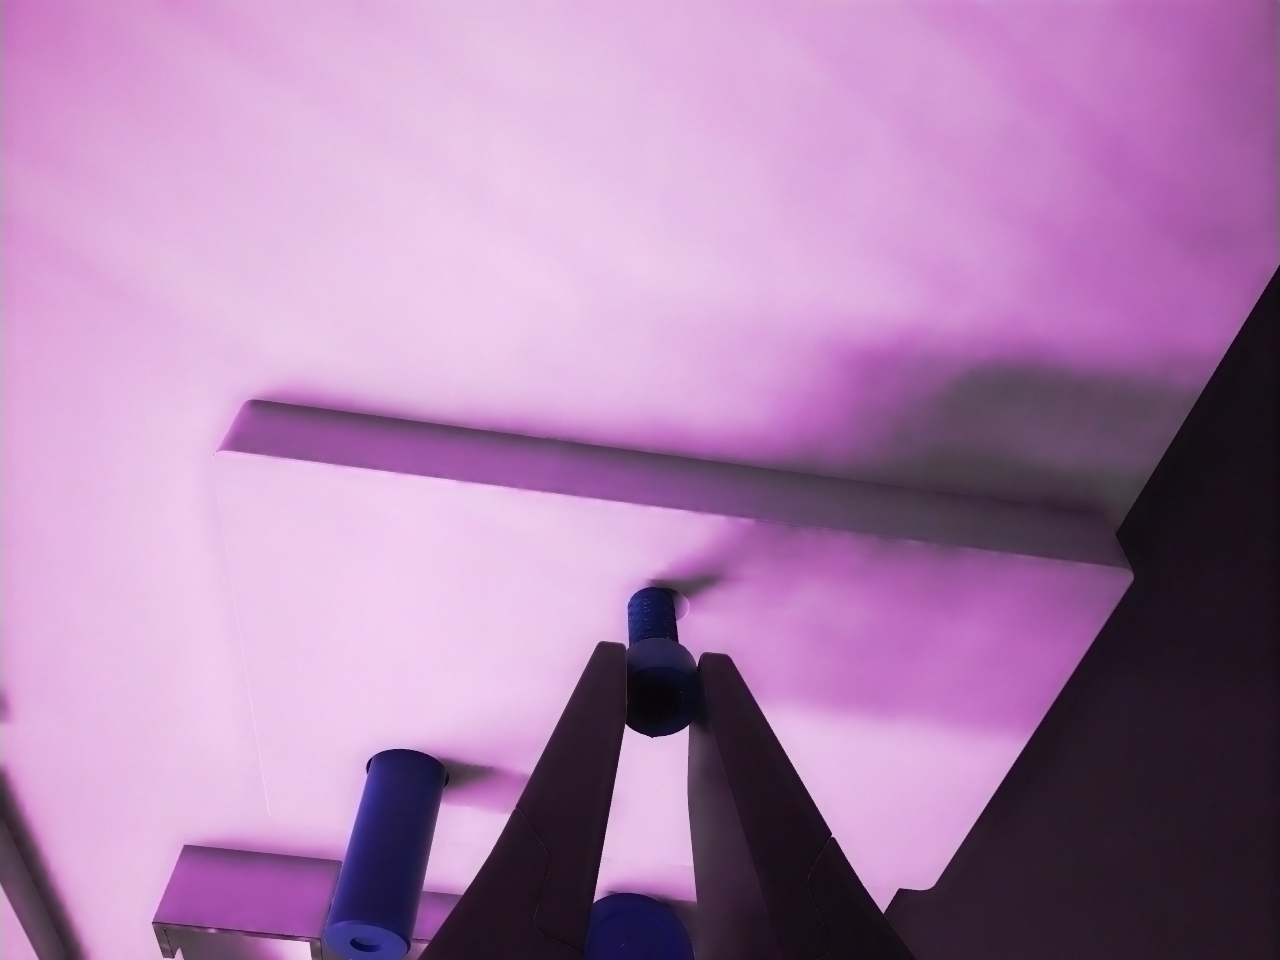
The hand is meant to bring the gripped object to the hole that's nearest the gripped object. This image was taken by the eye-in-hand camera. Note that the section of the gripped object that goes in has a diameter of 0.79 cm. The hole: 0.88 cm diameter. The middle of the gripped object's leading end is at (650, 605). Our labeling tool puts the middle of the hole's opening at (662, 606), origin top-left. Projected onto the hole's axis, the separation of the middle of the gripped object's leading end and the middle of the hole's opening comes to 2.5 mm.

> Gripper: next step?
Tilt the gripped object's rear end 3° left and 17° away from the camera, pivoting on its leading end. Shift the gripped object 2 mm right and 3 mm away from the camera. Then guide it straight in.
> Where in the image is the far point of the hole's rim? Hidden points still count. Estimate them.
(662, 624)
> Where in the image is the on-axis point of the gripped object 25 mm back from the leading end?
(657, 691)
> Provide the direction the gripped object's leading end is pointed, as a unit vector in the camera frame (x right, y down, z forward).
[-0.03, -0.38, 0.92]
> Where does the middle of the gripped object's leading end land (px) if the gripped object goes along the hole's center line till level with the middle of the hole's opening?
(651, 595)
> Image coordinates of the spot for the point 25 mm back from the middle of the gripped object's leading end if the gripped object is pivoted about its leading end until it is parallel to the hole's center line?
(647, 728)
